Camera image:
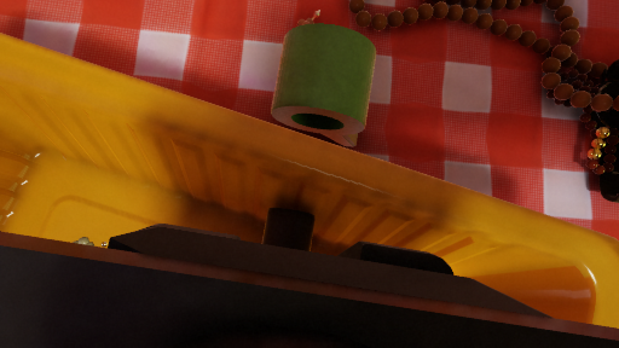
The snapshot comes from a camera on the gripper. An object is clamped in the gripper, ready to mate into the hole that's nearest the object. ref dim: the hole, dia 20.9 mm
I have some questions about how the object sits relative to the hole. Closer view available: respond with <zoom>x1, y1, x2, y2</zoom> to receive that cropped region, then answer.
<zoom>200, 60, 420, 280</zoom>
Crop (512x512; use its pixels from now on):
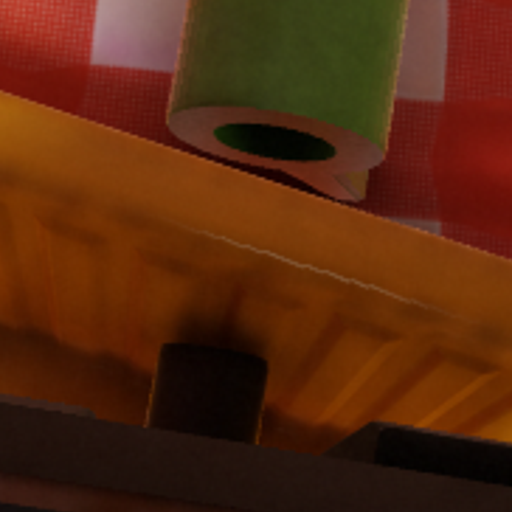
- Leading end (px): [215, 350]
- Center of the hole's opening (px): [274, 143]
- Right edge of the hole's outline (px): [336, 154]
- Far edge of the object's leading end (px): [215, 353]
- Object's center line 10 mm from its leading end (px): [205, 409]
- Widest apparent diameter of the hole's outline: 126 px
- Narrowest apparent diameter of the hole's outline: 33 px
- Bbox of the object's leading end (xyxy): [160, 340, 270, 359]
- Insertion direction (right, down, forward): [0.16, -0.98, 0.11]
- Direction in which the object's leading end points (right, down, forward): [0.16, -0.97, 0.17]
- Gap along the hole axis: 35.5 mm
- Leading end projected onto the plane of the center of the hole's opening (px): [249, 148]
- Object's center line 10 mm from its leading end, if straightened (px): [205, 409]
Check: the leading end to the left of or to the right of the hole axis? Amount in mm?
Left, 4.0 mm
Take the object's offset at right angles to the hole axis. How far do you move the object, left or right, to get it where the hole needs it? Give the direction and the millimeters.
4.0 mm right
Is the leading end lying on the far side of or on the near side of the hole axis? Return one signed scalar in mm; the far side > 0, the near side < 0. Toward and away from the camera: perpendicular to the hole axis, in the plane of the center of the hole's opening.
+5.8
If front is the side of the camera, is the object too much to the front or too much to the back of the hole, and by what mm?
Too much to the back, 5.8 mm.
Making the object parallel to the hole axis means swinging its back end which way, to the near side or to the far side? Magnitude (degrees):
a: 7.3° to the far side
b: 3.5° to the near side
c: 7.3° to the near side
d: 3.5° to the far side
d
